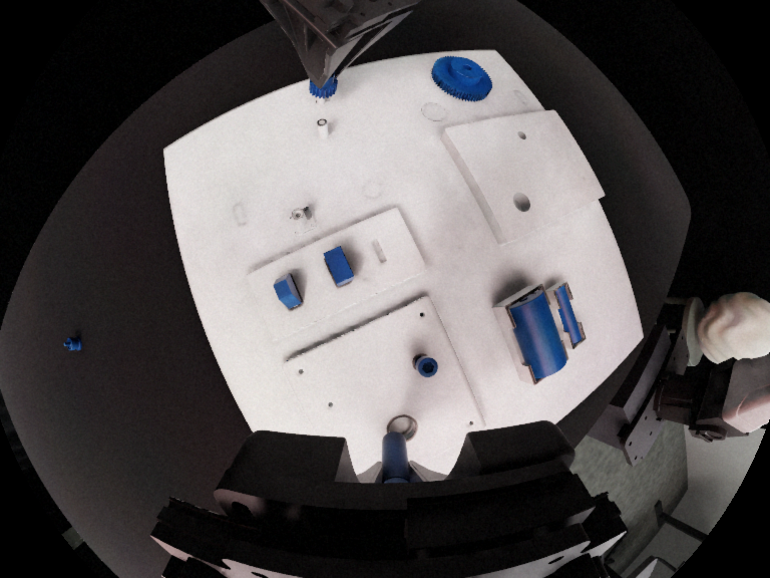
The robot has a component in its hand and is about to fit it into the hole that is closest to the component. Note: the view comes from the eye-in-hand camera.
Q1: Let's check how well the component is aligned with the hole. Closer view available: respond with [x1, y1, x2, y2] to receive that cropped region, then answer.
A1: [320, 380, 430, 490]
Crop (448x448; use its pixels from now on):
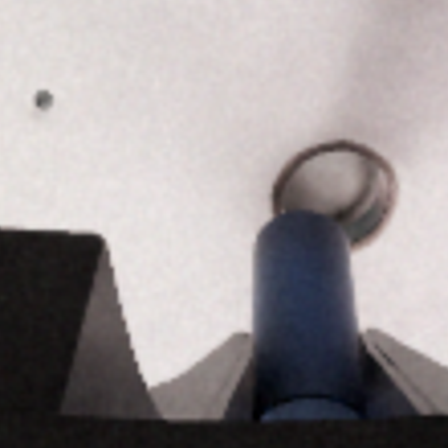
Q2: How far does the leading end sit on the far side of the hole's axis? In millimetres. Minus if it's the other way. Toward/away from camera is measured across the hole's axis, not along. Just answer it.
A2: 1.6
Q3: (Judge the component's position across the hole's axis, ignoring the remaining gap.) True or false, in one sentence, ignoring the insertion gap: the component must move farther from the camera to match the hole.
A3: False, it must not move farther from the camera.
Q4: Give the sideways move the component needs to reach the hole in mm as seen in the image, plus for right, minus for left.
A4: +8.5 mm
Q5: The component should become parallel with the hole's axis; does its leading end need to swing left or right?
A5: left
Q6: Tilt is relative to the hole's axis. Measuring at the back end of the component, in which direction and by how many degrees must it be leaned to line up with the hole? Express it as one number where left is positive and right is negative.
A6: -8.5°
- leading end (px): [301, 249]
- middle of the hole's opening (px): [336, 200]
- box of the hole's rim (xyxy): [283, 151, 388, 247]
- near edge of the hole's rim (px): [318, 154]
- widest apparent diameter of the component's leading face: 96 px
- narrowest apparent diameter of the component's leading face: 78 px
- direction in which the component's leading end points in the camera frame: [0.01, -0.01, 1.00]
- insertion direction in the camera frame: [-0.11, 0.10, 0.99]
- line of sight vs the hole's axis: 25.2°
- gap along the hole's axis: 9.8 mm
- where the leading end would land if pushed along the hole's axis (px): [292, 225]
